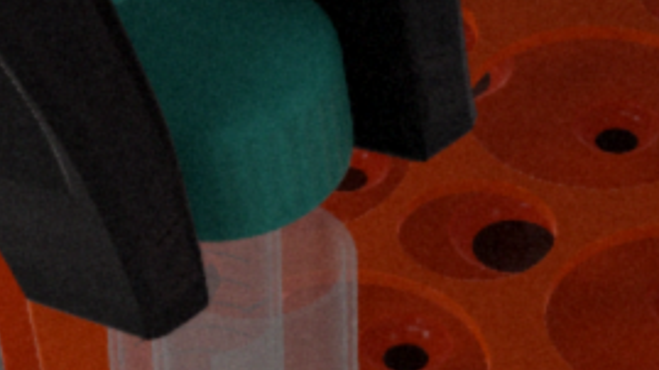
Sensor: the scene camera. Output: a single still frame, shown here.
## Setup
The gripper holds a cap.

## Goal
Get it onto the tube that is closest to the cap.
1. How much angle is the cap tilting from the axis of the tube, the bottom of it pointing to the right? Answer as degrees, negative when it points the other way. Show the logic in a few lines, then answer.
Bottom at (218, 149)
10 mm back along its center line: (208, 55)
If it were straight, that would be at (214, 47)
The difference has a component of 5.6 px to the left
At about 12.98 px/mm, that's 5.6 / 12.98 = 0.4 mm
Its tail end leans asin(0.4 / 10) = 2° that way, so its bottom points to the right
Answer: 2
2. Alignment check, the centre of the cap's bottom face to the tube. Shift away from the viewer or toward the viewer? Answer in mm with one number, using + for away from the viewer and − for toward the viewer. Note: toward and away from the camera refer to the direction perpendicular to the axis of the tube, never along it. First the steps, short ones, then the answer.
Bottom at (218, 149), tube at (251, 256)
Gap along the axis ≈ 10.0 mm
Pushed straight on, it lands at (223, 247)
Its miss has a component of 10.8 px away from the viewer
Scale that way ≈ 7.91 px/mm
Offset = 10.8 / 7.91 = 1.4 mm
Answer: -1.4
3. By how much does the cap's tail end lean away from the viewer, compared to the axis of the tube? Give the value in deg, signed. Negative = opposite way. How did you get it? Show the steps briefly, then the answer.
If it were straight, the cap would be seen about 52° from end-on
It's seen about 47° from end-on
Its tail end leans 52 - 47 = 5° toward the viewer, so its bottom points away from the viewer
Answer: -5
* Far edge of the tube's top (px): (247, 190)
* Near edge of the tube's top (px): (254, 325)
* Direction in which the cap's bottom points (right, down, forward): [0.12, 0.72, 0.68]
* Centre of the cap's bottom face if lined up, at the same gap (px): (247, 158)
